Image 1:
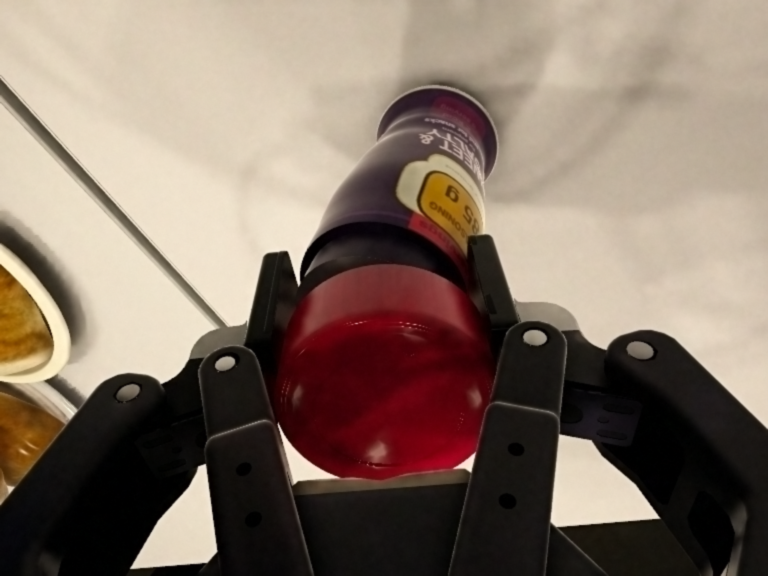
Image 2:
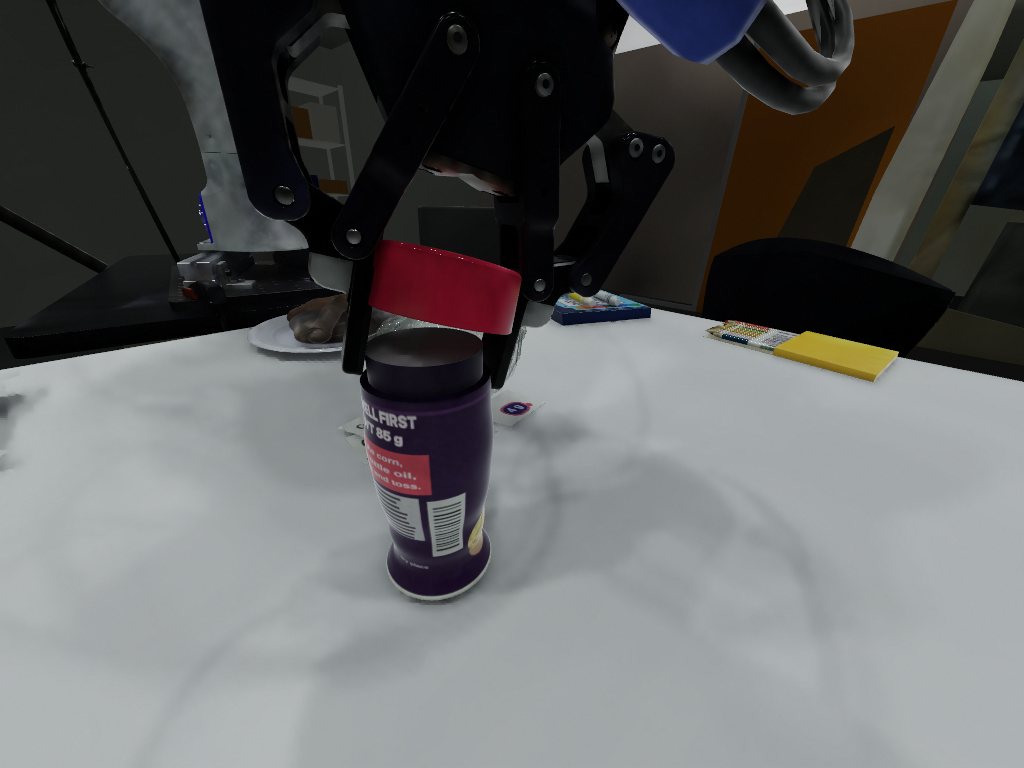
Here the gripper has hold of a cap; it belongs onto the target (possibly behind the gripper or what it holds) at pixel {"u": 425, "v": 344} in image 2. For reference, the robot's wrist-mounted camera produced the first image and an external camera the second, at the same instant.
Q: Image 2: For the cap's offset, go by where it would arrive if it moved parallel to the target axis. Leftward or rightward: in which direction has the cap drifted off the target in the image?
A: Rightward
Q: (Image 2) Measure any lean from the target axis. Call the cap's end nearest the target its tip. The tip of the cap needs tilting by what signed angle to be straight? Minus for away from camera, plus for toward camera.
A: -10.4°
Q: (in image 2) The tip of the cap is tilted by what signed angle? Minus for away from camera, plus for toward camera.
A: +10.4°
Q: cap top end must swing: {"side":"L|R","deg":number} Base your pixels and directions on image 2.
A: {"side":"L","deg":13.2}
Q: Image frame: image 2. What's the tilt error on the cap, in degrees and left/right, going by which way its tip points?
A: 13.2° left
